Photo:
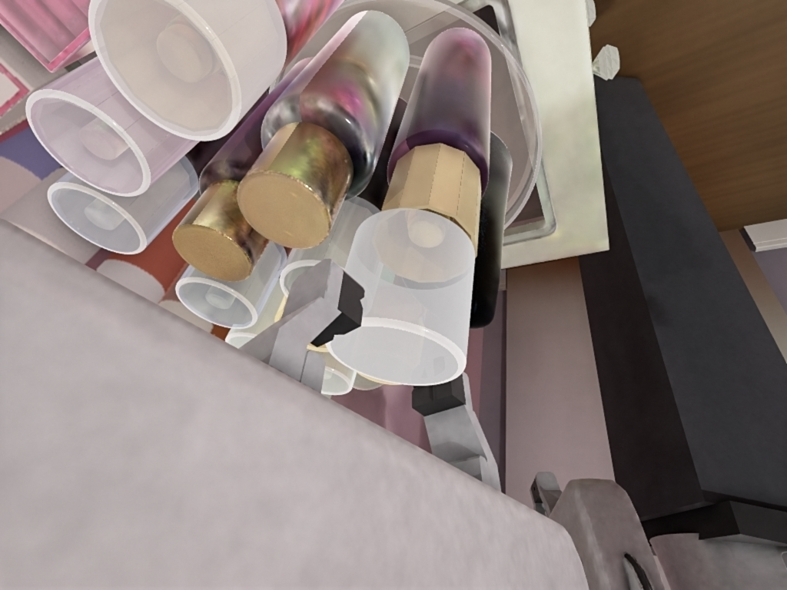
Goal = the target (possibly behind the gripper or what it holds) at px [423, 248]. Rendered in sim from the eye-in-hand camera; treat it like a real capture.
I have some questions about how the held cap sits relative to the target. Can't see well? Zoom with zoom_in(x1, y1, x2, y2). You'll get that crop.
zoom_in(290, 130, 580, 420)
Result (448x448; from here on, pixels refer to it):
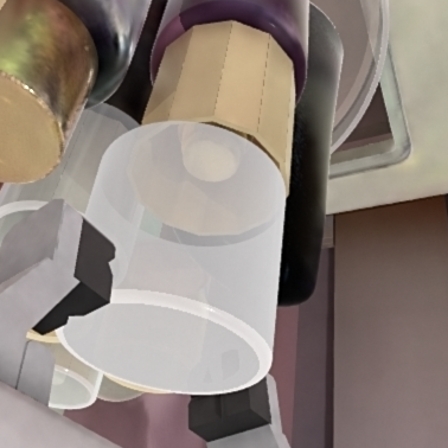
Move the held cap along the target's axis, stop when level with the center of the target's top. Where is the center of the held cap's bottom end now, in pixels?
(192, 181)
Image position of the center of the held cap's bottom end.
(190, 191)
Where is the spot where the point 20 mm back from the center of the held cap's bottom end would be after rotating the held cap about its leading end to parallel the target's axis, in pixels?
(177, 249)
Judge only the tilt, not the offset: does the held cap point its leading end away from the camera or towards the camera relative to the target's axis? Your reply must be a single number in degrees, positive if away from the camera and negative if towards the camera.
-5
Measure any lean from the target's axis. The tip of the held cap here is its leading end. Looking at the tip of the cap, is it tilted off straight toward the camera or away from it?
Toward
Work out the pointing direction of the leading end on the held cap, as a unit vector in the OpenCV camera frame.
[0.18, -0.82, 0.54]
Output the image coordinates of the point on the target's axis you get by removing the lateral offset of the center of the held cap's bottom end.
(204, 193)
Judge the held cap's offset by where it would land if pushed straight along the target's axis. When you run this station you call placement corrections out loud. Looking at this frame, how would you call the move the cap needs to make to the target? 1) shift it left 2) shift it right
2
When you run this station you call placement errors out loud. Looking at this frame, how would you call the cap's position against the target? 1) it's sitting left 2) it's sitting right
1
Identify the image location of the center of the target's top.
(206, 182)
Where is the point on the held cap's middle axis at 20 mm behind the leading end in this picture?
(177, 254)
